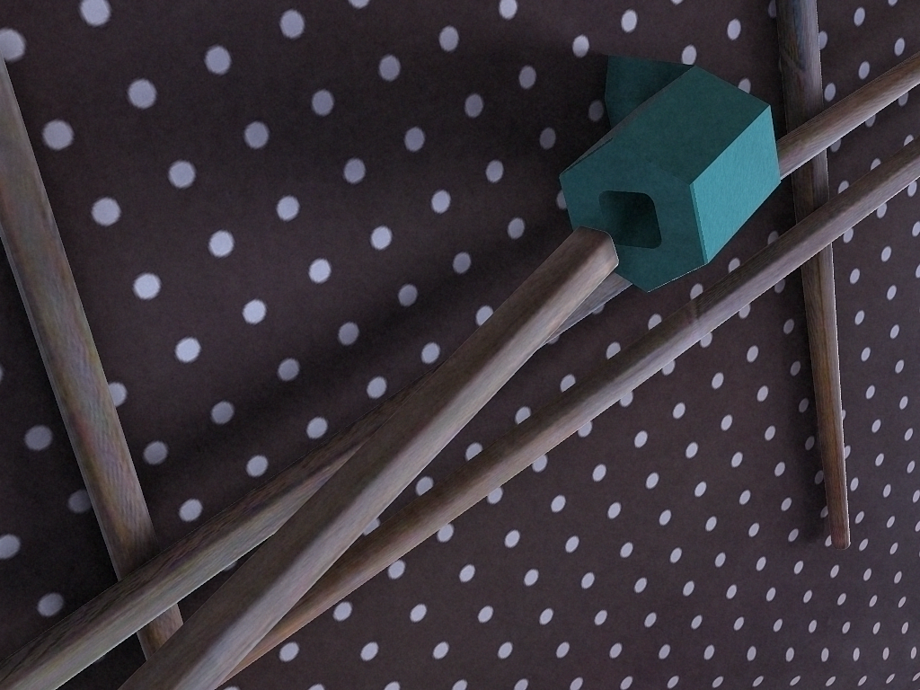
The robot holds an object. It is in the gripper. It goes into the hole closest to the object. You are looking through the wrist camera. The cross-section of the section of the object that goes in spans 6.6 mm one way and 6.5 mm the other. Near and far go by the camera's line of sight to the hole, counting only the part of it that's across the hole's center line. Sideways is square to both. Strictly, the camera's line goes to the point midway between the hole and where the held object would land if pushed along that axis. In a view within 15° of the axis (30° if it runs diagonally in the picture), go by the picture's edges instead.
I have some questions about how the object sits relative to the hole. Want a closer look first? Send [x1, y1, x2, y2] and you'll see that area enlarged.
[440, 90, 760, 410]
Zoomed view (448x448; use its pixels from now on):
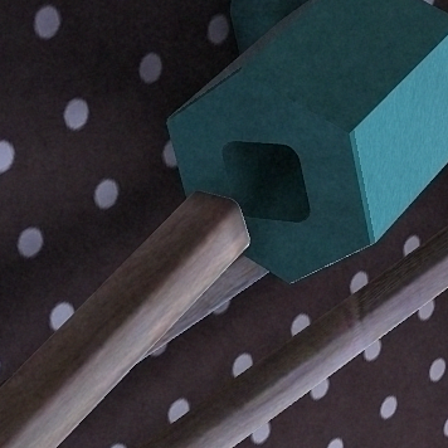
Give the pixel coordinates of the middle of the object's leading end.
[223, 215]
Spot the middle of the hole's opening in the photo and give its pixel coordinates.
[265, 181]
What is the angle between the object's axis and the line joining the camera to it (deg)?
57
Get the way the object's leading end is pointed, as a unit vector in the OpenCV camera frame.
[0.65, -0.65, 0.40]
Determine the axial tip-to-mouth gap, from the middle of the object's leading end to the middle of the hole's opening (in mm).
11.1
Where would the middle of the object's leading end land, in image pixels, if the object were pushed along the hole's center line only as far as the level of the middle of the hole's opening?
[277, 163]
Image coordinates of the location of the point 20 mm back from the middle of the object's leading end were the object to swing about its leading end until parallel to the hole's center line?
[114, 322]
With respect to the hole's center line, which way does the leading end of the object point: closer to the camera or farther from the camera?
closer
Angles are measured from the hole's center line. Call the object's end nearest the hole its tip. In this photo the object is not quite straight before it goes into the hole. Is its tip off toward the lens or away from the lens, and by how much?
Toward the lens, 10°
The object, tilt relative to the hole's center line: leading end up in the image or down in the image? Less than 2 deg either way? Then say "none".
none
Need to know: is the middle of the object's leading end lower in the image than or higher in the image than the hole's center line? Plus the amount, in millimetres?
0.5 mm higher
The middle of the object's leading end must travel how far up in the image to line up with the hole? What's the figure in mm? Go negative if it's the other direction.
-0.5
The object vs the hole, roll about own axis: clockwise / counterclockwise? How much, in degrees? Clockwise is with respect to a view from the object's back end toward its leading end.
3 deg clockwise
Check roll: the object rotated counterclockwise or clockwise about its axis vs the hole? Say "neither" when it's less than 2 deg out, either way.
clockwise
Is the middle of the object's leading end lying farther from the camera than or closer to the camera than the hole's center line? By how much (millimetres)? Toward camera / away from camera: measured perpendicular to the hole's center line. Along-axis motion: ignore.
3.2 mm closer
